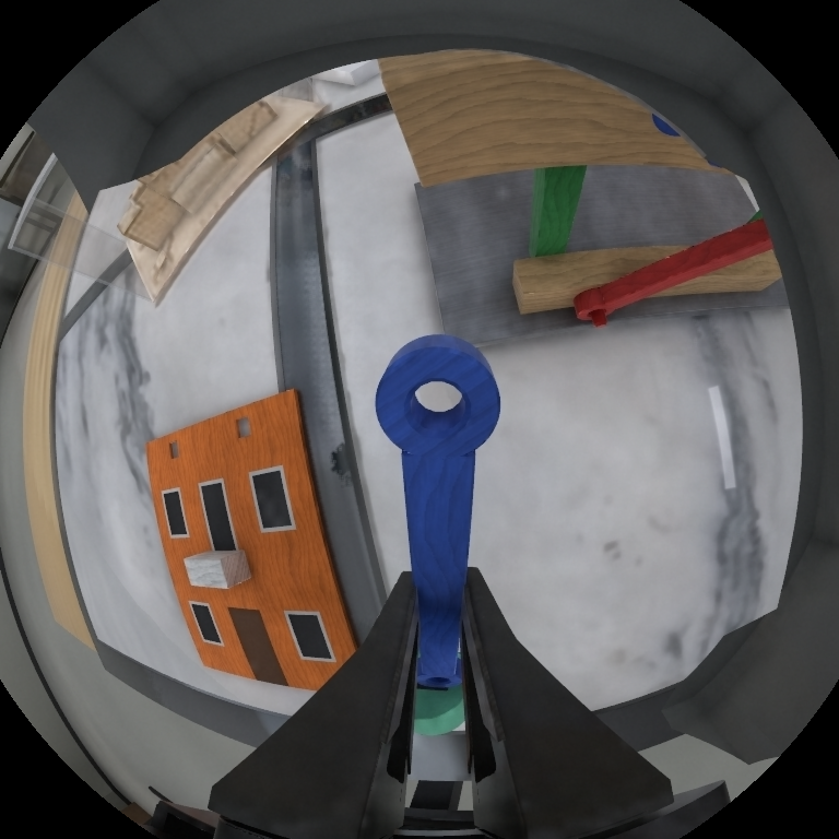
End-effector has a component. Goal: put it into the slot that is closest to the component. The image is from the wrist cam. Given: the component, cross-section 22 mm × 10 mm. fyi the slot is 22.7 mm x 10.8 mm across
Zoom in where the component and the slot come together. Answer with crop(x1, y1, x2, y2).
crop(360, 560, 520, 720)
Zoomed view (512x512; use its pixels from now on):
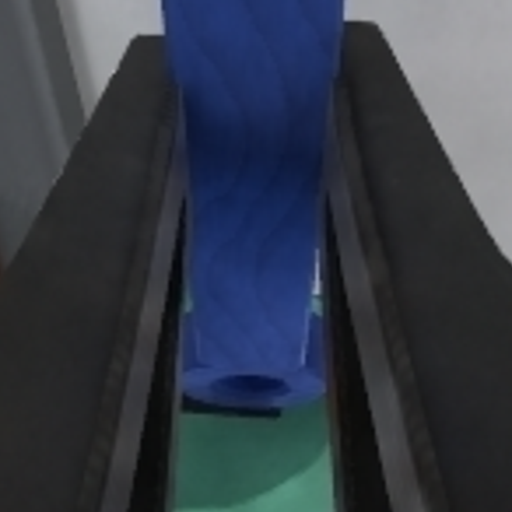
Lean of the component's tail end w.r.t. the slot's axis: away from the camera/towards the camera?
towards
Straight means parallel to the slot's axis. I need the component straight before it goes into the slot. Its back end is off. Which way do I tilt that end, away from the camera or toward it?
Away from the camera.
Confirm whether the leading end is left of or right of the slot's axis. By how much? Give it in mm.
right, 7 mm
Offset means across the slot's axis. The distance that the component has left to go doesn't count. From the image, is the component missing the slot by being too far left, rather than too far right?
No
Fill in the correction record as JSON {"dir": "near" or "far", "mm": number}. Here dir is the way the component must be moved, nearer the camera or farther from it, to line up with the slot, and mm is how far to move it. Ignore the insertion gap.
{"dir": "far", "mm": 4}
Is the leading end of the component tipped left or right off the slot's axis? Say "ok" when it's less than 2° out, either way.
left
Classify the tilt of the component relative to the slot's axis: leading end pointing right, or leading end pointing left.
left
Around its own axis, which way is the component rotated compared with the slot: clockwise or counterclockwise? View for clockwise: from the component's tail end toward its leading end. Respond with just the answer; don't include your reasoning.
counterclockwise
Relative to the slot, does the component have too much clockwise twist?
No.
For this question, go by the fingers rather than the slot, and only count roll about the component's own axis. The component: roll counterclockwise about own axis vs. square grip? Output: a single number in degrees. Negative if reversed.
-3
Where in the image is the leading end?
(251, 380)
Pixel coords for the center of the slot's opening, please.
(201, 379)
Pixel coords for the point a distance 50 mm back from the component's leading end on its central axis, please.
(253, 245)
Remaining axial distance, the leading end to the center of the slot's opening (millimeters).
3 mm
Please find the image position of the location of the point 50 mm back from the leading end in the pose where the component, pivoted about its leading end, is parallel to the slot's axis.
(199, 222)
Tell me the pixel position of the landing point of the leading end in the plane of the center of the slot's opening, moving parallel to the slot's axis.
(254, 387)
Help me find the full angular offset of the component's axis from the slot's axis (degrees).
8°
